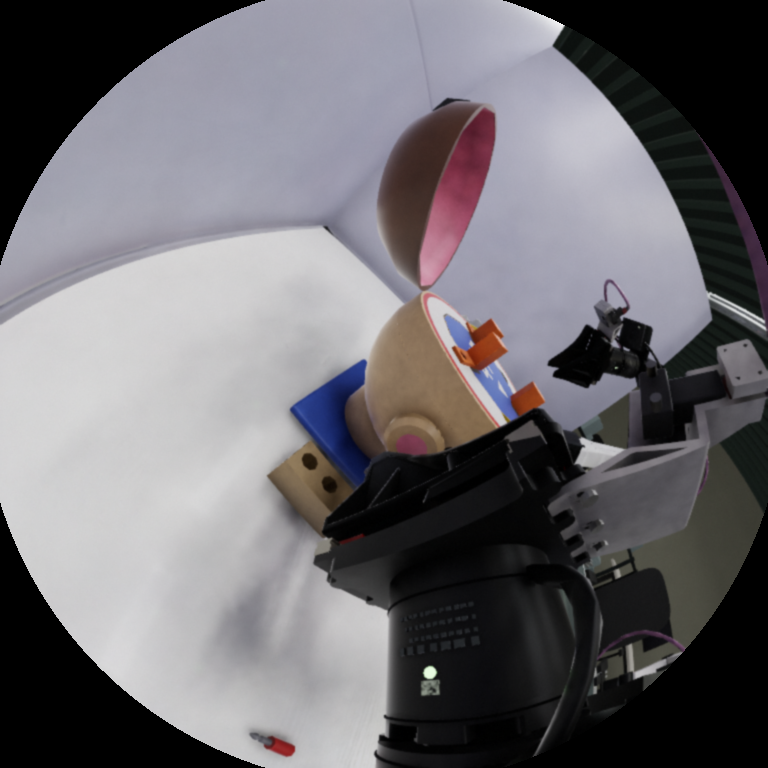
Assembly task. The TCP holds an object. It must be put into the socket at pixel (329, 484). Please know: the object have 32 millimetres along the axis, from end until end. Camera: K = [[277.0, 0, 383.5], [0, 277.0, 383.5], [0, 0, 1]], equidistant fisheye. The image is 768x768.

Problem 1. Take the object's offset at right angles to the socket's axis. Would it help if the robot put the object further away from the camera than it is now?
No
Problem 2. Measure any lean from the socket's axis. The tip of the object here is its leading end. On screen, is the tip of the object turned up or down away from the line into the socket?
up
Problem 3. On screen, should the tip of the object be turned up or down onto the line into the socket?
down
